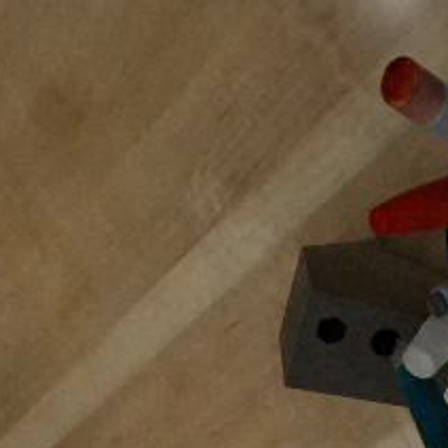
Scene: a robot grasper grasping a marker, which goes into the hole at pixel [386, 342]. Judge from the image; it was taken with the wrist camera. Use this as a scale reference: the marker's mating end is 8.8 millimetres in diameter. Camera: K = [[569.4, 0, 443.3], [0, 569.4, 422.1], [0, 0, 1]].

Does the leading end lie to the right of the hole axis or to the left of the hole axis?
right
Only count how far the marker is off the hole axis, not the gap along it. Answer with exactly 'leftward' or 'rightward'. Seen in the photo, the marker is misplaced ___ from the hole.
rightward
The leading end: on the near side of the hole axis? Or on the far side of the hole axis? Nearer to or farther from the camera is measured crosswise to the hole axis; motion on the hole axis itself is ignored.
near side
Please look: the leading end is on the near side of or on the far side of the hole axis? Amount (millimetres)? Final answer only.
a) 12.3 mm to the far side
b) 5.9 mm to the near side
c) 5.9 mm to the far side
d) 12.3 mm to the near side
b
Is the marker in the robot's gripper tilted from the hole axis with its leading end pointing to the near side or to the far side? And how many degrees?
near side, 14°
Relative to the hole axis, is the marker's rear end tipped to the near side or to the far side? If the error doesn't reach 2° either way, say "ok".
far side
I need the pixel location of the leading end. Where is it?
(397, 339)
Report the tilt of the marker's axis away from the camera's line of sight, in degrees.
45°
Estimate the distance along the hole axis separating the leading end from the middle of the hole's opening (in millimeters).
10.5 mm
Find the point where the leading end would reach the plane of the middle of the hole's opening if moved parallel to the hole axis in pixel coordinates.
(390, 324)
